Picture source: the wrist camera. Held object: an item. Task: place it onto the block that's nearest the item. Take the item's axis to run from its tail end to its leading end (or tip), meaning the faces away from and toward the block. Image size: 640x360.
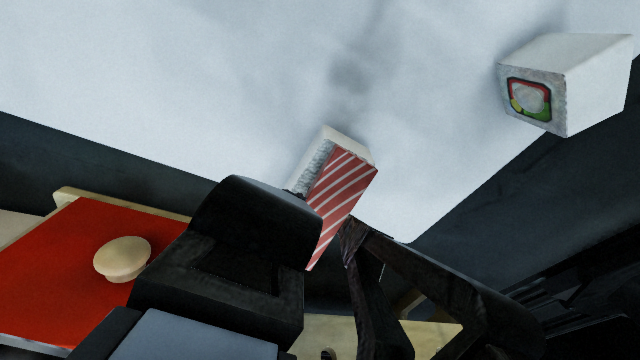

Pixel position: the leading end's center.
x=321, y=207

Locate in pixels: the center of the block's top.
x=320, y=194

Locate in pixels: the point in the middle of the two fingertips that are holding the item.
x=320, y=209

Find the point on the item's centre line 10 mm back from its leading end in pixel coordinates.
x=322, y=216

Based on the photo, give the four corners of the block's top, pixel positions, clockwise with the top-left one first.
x=323, y=136, x=377, y=165, x=318, y=233, x=272, y=217

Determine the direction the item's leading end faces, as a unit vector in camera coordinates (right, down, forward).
[-0.04, -0.34, 0.94]

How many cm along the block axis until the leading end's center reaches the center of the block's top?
1.25 cm

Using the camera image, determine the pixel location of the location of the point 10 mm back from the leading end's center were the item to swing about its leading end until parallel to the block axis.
x=322, y=220

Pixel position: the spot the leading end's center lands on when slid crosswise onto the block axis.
x=321, y=207

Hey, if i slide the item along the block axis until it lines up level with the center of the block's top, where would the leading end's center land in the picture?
x=320, y=194

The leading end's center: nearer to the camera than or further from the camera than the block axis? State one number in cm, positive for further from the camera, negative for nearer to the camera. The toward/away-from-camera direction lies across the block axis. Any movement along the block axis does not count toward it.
0.00

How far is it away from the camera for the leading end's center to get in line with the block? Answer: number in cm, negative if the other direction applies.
0.00

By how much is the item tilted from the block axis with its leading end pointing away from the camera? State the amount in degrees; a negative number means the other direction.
+16.0

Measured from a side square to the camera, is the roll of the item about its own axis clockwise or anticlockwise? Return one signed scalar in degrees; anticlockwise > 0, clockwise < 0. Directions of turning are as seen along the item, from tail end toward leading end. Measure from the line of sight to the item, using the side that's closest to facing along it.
-34.1

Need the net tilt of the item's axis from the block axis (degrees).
16.0 degrees
